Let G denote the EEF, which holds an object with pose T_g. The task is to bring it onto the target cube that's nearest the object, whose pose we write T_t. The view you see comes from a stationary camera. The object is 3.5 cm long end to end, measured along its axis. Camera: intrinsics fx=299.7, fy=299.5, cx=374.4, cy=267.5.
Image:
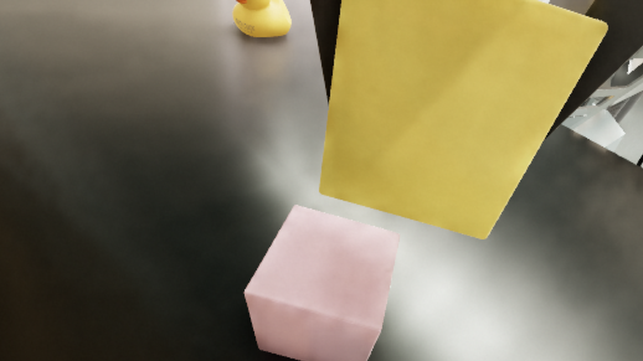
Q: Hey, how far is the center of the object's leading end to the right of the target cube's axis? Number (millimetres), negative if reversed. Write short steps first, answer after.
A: Bottom at (407, 183), target cube at (332, 258)
Gap along the axis ≈ 22.2 mm
Pushed straight on, it lands at (387, 244)
Its miss has a component of 50.1 px right
Scale that way ≈ 3.47 px/mm
Offset = 50.1 / 3.47 = 14.4 mm
=> 14.4

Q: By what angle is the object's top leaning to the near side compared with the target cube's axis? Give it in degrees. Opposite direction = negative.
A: -11

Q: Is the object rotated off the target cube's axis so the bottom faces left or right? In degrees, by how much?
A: left, 1 degree

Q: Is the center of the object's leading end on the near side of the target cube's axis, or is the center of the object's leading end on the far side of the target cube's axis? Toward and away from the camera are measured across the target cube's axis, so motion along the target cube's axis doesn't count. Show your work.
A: Bottom at (407, 183), target cube at (332, 258)
Gap along the axis ≈ 22.2 mm
Pushed straight on, it lands at (387, 244)
Its miss has a component of 25.9 px to the far side
Scale that way ≈ 2.58 px/mm
Offset = 25.9 / 2.58 = 10.0 mm
=> far side

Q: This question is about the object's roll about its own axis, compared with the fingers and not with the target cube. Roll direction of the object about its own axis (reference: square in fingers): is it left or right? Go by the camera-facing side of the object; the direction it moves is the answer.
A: right

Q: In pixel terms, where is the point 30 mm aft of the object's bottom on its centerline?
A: (456, 31)

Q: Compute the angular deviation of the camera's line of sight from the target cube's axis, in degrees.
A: 40 degrees

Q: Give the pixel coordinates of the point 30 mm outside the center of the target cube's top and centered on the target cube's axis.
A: (344, 163)

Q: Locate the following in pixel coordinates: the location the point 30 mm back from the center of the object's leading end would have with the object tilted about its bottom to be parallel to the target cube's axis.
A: (455, 34)
